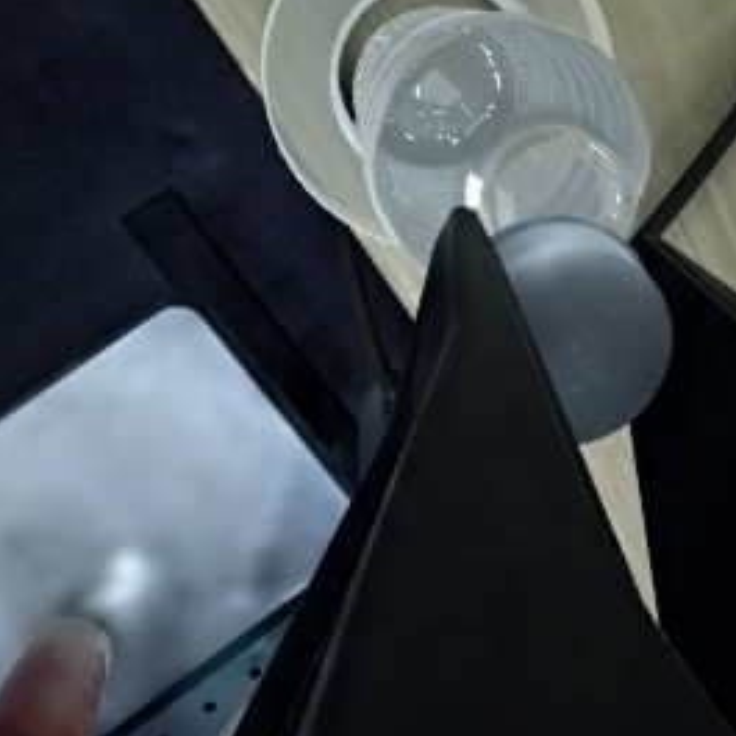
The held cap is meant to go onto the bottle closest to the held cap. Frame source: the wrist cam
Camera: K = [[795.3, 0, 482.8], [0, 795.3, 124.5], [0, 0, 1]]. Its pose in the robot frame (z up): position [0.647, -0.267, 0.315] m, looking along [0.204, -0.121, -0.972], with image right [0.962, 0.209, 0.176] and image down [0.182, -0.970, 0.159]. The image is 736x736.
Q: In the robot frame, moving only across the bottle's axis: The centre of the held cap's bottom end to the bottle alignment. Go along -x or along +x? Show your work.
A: Move right ≈ 9.0 mm, along [0.98, 0.21, 0.00]
Move toward the bottom of the picture ≈ -7.6 mm, along [0.21, -0.98, 0.00]
x: 9.0 × 0.98 + -7.6 × 0.21 = 7.2 mm
Answer: +x
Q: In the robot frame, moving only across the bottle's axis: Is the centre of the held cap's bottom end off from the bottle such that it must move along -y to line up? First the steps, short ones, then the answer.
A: Move right ≈ 9.0 mm, along [0.98, 0.21, 0.00]
Move toward the bottom of the picture ≈ -7.6 mm, along [0.21, -0.98, 0.00]
y: 9.0 × 0.21 + -7.6 × -0.98 = 9.3 mm
Answer: no
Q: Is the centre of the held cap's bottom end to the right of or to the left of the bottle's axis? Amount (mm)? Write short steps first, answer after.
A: Leading end at (549, 312), bottle at (567, 211)
Gap along the axis ≈ 23.1 mm
Pushed straight on, it lands at (513, 258)
Its miss has a component of 53.0 px left
Scale that way ≈ 5.86 px/mm
Offset = 53.0 / 5.86 = 9.0 mm
Answer: left, 9.0 mm
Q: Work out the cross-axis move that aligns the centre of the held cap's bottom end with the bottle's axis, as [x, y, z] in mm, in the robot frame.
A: [7.2, 9.3, 0.0]
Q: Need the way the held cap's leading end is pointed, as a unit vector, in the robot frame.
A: [-0.01, 0.03, -1.00]
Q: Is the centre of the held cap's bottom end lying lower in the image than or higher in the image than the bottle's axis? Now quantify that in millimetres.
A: lower, 7.6 mm
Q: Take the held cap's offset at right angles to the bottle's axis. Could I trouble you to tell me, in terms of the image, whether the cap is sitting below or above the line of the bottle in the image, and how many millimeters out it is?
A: Below, 7.6 mm
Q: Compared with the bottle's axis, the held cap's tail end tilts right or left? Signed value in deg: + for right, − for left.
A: 0
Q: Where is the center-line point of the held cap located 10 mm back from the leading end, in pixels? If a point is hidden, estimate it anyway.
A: (569, 345)
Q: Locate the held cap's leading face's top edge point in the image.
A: (551, 212)
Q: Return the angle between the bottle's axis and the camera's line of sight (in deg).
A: 22 deg
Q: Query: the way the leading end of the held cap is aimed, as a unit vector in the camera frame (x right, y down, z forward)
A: [-0.18, -0.19, 0.97]
